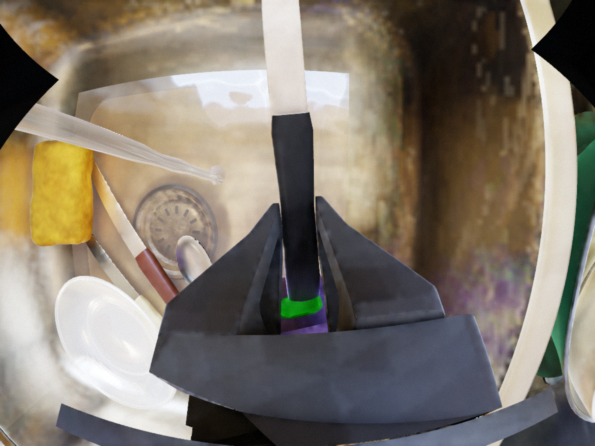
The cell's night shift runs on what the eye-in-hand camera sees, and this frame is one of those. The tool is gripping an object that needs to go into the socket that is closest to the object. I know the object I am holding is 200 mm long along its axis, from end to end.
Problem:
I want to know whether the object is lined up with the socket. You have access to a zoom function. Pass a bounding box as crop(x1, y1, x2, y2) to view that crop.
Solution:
crop(230, 180, 390, 340)
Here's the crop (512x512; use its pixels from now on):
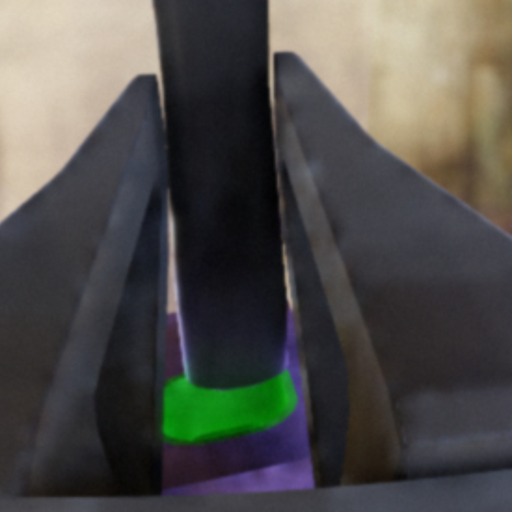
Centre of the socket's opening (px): (220, 401)
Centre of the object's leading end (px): (236, 376)
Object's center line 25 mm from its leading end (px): (228, 261)
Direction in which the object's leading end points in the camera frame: [0.06, 0.86, 0.51]
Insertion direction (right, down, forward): [0.15, 0.86, 0.48]
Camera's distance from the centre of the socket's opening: 15.4 cm
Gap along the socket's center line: 1.8 mm
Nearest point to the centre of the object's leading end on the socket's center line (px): (219, 393)
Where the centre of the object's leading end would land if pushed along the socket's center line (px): (238, 384)
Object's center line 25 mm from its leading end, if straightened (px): (214, 260)
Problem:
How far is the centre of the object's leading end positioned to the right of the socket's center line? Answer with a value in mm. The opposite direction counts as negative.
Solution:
3.4
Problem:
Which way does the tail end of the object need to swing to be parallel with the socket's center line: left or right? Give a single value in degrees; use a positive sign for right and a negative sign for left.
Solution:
-5
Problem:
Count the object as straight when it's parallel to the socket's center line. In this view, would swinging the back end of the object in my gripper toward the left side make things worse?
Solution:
No
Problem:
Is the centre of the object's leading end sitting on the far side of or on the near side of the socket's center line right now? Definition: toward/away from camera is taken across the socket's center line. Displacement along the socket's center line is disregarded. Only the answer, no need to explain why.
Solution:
Far side
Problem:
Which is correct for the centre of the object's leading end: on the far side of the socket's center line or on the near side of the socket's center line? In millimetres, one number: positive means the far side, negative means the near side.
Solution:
3.2
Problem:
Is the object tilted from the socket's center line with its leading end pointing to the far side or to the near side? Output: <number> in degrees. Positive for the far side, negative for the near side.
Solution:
2
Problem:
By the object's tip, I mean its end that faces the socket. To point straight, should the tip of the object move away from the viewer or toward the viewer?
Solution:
toward
